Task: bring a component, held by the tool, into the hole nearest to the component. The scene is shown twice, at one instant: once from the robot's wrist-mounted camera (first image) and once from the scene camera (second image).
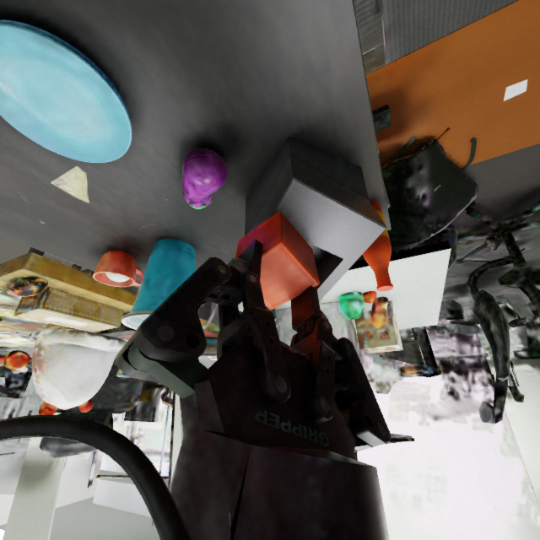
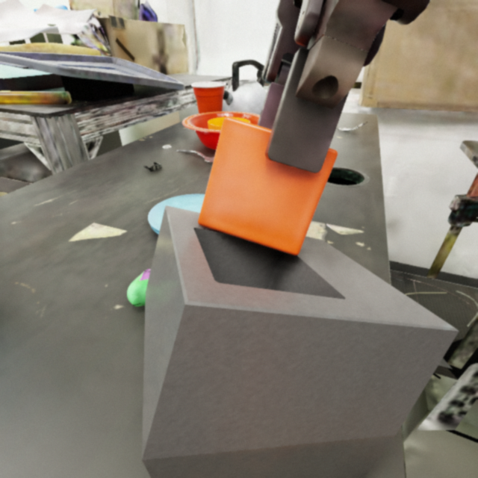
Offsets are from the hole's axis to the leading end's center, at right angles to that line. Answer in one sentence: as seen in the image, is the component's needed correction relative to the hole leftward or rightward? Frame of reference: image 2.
Its needed correction is rightward.
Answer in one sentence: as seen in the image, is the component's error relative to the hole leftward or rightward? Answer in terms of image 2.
Its error is leftward.
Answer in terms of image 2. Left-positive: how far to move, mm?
-8.0 mm
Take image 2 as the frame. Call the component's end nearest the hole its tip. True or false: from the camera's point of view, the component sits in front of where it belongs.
False
